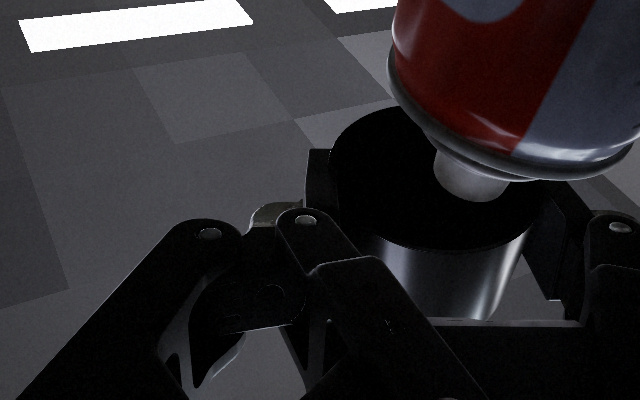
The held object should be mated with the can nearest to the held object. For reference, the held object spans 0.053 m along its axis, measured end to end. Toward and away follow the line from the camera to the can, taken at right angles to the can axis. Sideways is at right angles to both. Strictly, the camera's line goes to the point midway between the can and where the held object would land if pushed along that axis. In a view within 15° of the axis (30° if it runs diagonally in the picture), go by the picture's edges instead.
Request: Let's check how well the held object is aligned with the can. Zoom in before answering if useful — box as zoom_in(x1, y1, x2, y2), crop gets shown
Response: zoom_in(300, 60, 590, 350)
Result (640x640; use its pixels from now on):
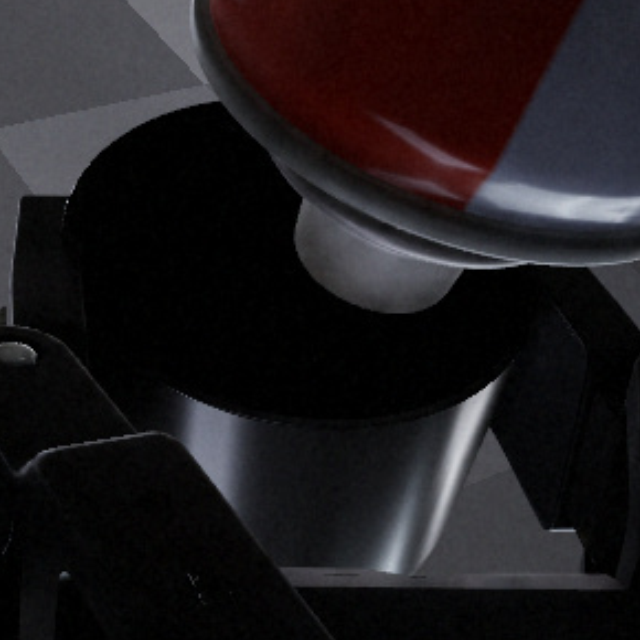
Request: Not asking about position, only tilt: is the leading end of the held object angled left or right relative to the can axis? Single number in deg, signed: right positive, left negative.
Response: -7
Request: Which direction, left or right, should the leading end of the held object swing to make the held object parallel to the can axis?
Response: Right
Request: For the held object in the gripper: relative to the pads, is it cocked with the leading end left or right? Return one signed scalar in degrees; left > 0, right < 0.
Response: 0
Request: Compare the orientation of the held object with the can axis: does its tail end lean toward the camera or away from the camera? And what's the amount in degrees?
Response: Away, 4°
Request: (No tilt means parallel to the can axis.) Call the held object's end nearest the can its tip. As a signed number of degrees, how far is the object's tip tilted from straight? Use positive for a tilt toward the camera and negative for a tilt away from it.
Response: +4°
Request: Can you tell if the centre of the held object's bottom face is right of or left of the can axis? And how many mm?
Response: Left, 7.8 mm
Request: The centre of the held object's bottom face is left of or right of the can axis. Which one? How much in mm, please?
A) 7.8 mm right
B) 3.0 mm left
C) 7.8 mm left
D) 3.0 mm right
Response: C
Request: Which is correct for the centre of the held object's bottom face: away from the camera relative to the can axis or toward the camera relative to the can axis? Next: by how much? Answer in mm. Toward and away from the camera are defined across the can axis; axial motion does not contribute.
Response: Away, 7.3 mm
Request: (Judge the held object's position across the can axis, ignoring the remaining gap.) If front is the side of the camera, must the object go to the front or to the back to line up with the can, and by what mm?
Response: To the front, 7.3 mm.
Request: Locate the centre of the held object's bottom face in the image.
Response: [297, 241]
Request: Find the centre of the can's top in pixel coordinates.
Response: [370, 259]
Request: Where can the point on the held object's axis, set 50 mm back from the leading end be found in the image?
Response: [239, 506]
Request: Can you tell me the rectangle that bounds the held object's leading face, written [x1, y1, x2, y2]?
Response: [61, 96, 540, 426]
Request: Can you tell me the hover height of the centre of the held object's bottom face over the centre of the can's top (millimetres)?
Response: 7.3 mm
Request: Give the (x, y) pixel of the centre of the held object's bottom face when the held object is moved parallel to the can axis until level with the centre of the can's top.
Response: [318, 192]
